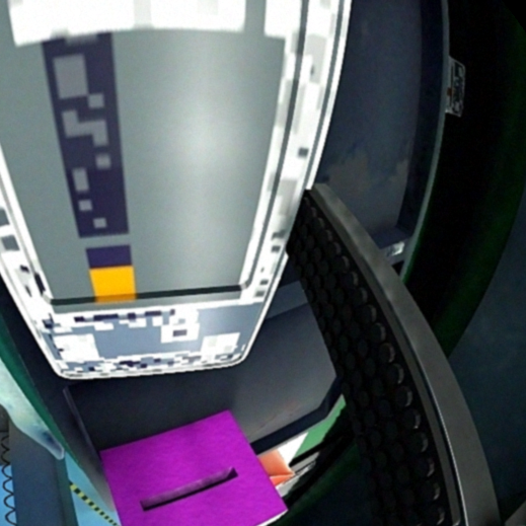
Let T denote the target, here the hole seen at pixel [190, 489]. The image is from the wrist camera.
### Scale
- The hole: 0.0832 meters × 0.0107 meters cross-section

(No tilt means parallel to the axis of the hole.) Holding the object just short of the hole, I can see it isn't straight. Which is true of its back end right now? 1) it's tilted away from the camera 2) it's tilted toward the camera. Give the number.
2
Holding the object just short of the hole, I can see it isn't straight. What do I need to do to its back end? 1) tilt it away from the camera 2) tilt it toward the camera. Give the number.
1
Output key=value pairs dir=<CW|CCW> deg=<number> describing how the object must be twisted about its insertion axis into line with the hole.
dir=CCW deg=14
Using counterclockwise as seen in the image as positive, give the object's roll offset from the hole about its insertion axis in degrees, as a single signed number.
-14
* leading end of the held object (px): (151, 367)
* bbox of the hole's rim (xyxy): [139, 466, 238, 511]
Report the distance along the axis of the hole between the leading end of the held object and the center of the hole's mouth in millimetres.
Can't tell exactly from this far: probably 141 to 170 mm. A closer look would help.
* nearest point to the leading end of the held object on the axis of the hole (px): (211, 369)
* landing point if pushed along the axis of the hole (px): (159, 487)
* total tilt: 14°
